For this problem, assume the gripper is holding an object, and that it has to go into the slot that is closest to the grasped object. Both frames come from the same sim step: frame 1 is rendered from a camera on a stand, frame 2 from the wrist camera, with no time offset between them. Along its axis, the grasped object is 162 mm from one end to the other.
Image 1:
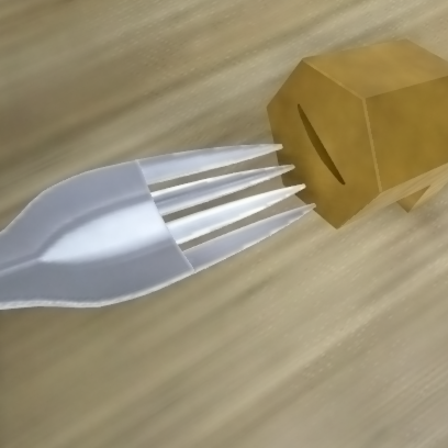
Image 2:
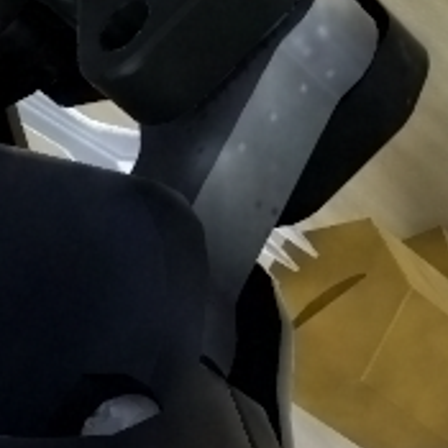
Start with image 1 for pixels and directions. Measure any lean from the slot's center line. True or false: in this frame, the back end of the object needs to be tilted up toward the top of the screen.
False
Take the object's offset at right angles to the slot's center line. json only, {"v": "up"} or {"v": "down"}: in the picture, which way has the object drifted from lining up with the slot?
{"v": "down"}
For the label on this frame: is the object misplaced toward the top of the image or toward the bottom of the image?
Bottom
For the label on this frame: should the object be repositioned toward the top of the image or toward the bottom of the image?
Top
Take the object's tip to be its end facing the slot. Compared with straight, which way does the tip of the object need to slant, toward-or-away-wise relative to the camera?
Toward the camera
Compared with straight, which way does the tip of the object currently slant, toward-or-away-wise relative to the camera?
Away from the camera
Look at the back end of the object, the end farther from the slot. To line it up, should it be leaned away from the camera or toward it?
Away
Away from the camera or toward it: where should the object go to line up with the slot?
Toward it
